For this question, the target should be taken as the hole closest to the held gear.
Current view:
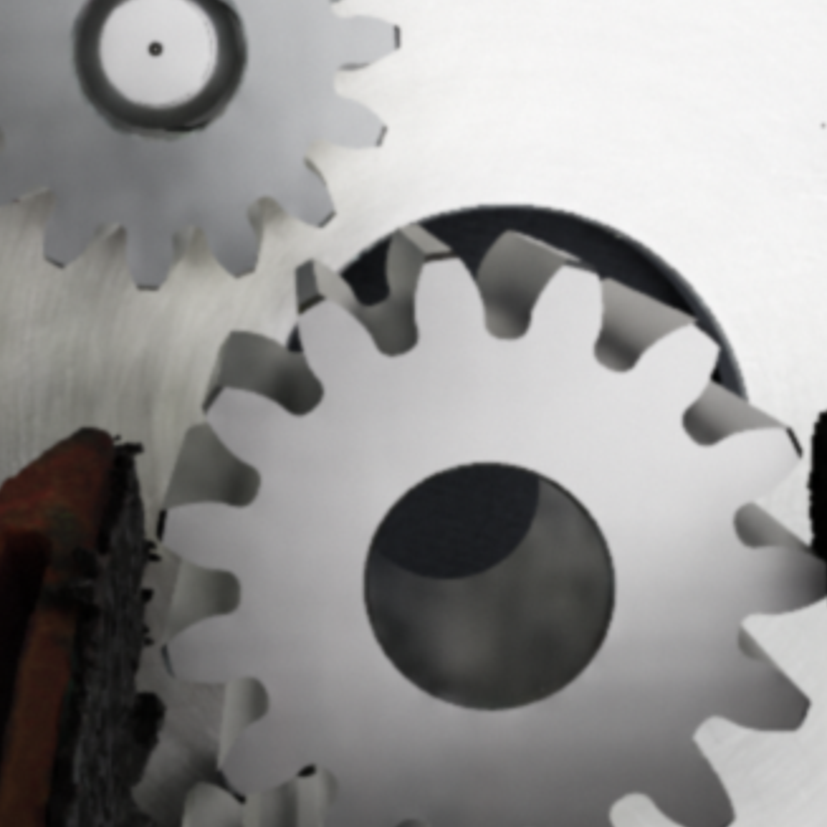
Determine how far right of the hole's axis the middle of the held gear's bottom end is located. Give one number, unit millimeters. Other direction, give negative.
-10.3

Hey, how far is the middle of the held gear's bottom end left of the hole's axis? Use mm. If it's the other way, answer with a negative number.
10.3

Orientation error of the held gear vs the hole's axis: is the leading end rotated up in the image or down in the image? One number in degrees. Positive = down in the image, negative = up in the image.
1

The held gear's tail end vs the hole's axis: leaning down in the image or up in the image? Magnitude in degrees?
Up, 1 degree

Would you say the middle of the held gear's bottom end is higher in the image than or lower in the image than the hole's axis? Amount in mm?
Higher, 5.5 mm

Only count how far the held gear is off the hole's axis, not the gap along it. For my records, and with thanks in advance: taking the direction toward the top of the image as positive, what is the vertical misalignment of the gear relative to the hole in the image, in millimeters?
+5.5 mm

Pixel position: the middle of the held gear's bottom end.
(444, 485)

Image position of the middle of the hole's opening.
(505, 444)

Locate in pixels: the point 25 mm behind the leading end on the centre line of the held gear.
(488, 585)

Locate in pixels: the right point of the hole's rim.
(750, 448)

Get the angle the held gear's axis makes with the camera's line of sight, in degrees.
15 degrees

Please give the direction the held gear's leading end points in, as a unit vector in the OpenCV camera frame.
[0.06, -0.02, 1.00]

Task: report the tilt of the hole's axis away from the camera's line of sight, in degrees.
16 degrees

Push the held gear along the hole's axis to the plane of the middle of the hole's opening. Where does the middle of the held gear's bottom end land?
(408, 392)

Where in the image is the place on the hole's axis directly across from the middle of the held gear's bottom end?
(573, 555)
